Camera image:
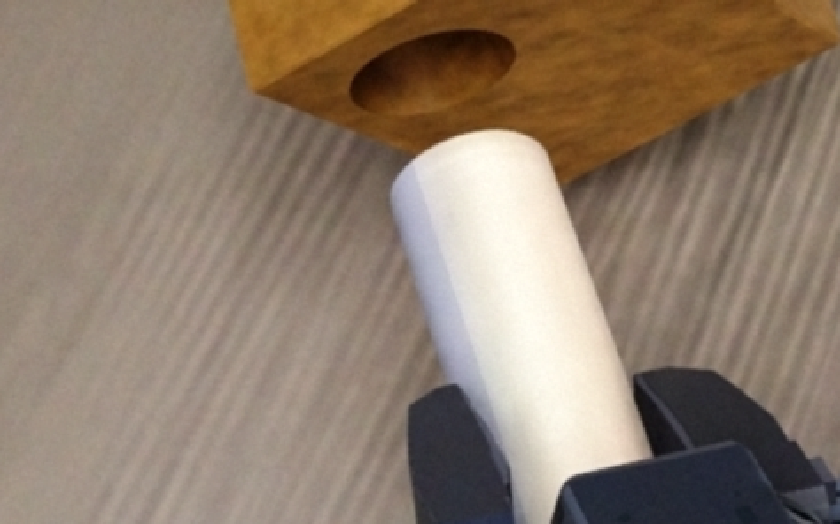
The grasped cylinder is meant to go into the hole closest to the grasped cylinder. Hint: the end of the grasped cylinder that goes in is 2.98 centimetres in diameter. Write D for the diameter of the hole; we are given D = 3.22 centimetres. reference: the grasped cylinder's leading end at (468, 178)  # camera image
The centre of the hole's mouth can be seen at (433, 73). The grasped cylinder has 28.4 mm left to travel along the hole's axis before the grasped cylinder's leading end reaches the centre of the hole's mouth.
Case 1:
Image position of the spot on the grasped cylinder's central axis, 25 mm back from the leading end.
(506, 292)
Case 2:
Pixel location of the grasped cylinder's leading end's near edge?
(455, 133)
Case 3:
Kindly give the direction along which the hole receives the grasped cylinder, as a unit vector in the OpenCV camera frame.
[-0.23, -0.90, 0.37]
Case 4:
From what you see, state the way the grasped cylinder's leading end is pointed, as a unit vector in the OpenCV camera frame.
[-0.25, -0.82, 0.52]
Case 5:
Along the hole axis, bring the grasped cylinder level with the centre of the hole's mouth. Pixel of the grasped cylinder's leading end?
(430, 40)
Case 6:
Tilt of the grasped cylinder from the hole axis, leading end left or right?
left
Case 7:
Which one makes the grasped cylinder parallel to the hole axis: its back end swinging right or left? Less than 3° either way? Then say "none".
none
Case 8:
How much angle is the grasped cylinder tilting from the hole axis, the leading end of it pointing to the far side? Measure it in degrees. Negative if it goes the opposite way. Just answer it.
9.4
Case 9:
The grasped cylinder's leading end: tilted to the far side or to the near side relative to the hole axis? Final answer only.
far side
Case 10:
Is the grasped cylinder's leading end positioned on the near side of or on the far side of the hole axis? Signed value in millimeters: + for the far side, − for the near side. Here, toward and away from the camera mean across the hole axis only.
-13.5
